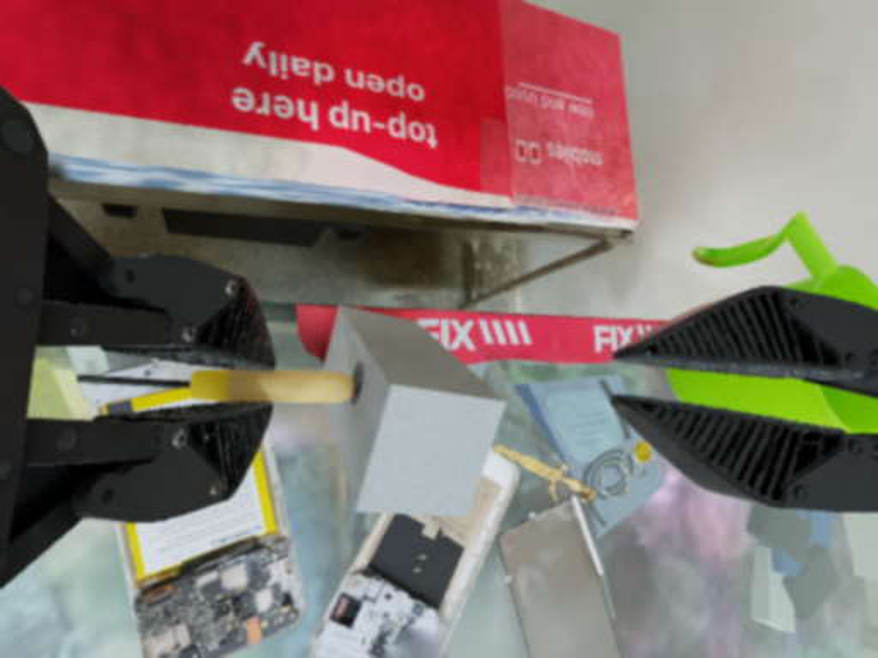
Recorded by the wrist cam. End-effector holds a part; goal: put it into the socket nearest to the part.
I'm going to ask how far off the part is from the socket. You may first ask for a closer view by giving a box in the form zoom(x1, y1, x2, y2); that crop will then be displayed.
zoom(220, 310, 400, 490)
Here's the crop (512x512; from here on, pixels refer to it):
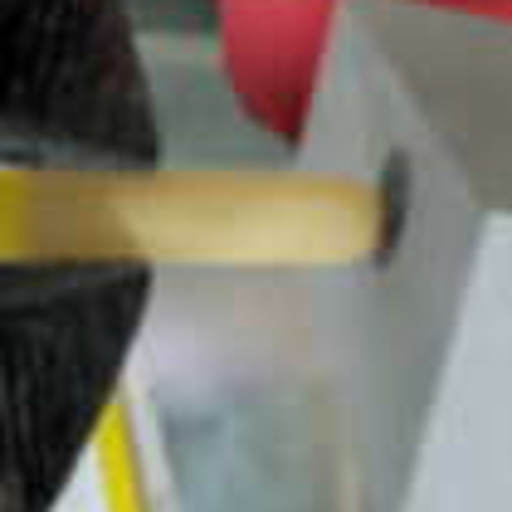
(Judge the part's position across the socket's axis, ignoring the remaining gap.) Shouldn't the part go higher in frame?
Yes
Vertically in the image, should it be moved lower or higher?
Higher
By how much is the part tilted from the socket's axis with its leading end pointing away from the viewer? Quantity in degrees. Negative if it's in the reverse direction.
+3
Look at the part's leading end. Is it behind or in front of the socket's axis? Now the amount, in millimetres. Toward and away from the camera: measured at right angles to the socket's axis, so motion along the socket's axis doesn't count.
Hard to tell from this view: somewhere between 12.0 mm in front and 1.0 mm behind. A closer look or another angle would help.
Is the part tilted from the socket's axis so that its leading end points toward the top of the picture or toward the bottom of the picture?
up
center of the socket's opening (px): (389, 207)
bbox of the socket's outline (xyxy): [373, 154, 407, 261]
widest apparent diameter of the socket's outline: 108 px
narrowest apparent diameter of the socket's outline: 28 px
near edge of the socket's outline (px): (404, 209)
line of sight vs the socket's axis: 75 degrees
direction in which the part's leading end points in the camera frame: [0.88, 0.07, 0.47]
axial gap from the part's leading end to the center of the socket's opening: 3.0 mm
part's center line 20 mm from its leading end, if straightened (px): (239, 201)
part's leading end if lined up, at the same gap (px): (371, 204)
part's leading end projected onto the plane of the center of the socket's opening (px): (390, 223)
